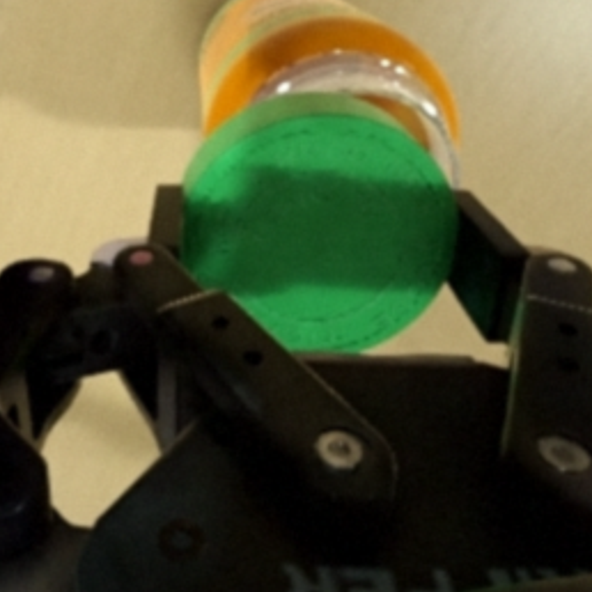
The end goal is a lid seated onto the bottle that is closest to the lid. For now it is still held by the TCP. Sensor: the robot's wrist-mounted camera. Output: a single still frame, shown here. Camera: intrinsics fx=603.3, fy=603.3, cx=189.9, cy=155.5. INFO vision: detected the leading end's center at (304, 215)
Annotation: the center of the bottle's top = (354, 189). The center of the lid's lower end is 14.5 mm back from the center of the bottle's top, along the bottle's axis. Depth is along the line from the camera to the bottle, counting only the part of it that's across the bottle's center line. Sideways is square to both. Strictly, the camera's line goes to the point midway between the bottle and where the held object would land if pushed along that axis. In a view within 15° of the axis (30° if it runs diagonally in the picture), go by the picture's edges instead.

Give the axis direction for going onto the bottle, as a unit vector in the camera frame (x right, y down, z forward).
[0.00, -0.35, 0.94]
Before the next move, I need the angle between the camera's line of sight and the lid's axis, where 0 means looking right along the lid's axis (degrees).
29°
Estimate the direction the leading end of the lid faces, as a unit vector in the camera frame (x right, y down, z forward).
[0.00, -0.37, 0.93]
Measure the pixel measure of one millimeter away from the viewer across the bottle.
3.0
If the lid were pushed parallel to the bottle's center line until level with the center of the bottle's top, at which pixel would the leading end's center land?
(295, 193)
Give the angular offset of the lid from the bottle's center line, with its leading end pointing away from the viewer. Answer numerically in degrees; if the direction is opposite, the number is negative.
-1
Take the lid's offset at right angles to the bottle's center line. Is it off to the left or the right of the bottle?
left
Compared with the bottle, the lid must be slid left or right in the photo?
Right
